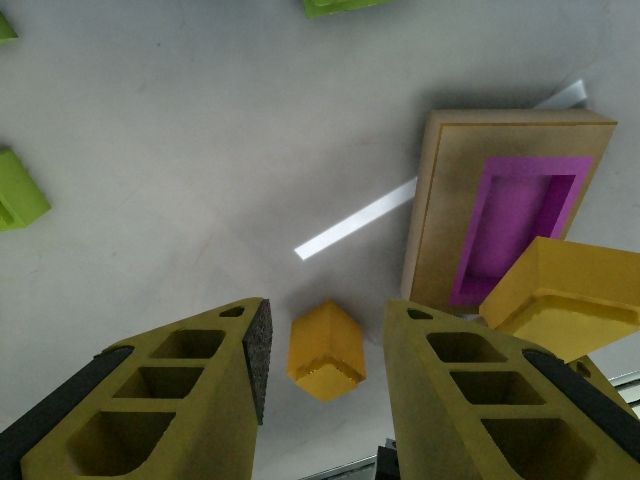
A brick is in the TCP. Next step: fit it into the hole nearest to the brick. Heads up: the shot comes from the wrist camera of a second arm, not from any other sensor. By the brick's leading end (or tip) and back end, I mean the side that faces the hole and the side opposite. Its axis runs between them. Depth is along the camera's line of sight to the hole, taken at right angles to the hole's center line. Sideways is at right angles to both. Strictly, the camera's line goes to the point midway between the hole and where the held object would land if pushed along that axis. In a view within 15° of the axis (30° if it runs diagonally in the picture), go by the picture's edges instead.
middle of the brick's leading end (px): (545, 286)
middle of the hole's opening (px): (510, 241)
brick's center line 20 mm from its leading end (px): (548, 334)
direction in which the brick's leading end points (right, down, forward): [0.27, -0.83, 0.49]
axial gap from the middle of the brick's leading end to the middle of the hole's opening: 31 mm
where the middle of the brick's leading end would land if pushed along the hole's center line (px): (511, 241)
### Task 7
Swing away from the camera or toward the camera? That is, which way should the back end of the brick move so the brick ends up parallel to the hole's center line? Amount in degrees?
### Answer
toward, 8°
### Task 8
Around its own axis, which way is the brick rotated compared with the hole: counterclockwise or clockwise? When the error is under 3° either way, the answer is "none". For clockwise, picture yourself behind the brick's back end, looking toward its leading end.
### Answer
none
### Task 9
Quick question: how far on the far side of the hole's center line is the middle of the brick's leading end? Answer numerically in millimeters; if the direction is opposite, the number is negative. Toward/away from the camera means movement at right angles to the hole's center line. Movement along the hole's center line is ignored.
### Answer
0
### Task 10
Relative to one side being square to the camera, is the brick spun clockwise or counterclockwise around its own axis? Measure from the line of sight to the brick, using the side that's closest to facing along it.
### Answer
clockwise
